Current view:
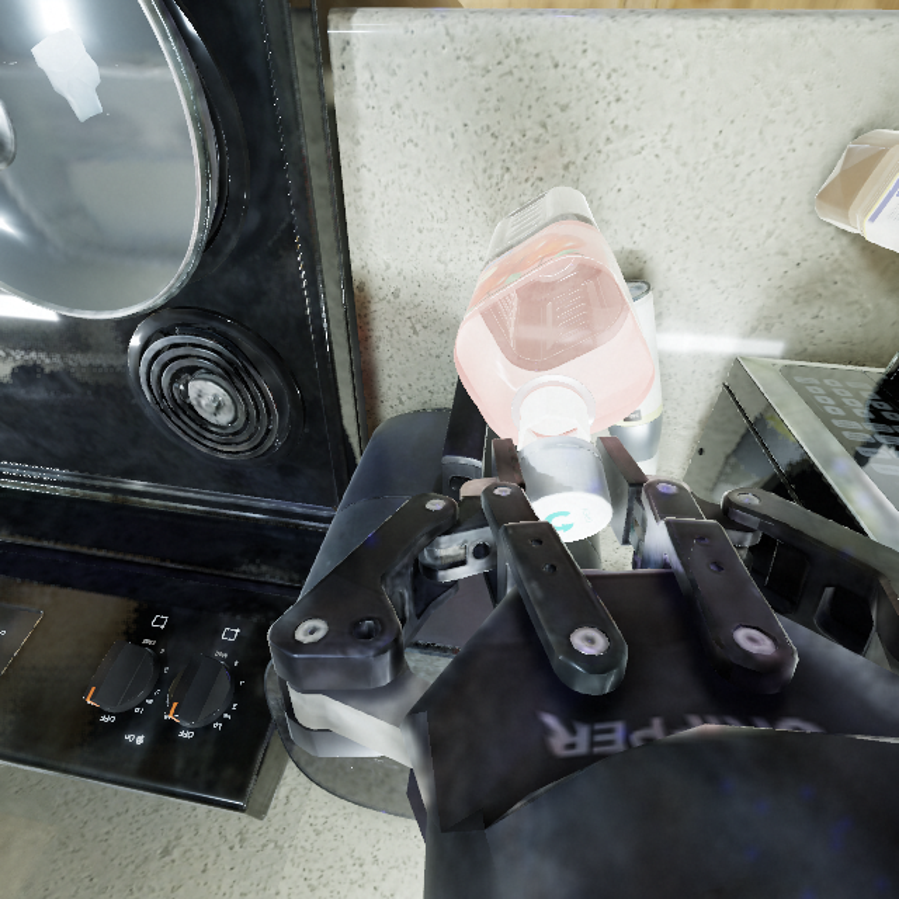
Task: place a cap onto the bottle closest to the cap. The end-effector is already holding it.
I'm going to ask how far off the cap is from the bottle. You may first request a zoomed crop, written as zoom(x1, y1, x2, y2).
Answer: zoom(470, 380, 640, 550)
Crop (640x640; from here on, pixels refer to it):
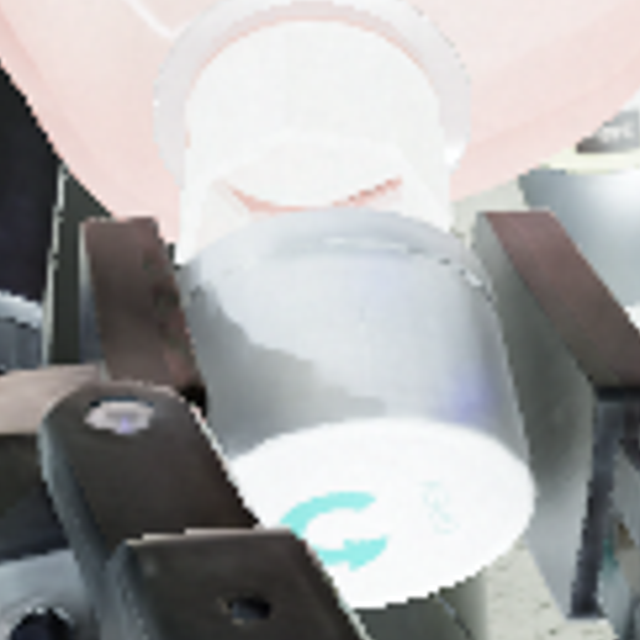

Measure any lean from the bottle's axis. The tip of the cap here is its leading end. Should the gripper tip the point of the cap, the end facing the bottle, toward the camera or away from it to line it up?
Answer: Away from it
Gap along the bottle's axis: 7.0 mm
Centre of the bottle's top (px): (310, 241)

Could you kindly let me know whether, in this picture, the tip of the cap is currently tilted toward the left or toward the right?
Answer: The tip is tilted toward the left.
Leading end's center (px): (319, 315)
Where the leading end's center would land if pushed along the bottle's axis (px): (318, 271)
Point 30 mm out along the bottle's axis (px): (314, 451)
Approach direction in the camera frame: [0.16, -0.59, 0.79]

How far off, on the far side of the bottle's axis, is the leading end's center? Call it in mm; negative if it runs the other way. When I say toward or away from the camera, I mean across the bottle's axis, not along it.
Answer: 3.6
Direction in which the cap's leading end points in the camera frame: [0.00, -0.76, 0.66]

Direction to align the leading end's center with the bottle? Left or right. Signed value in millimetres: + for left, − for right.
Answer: 0.6
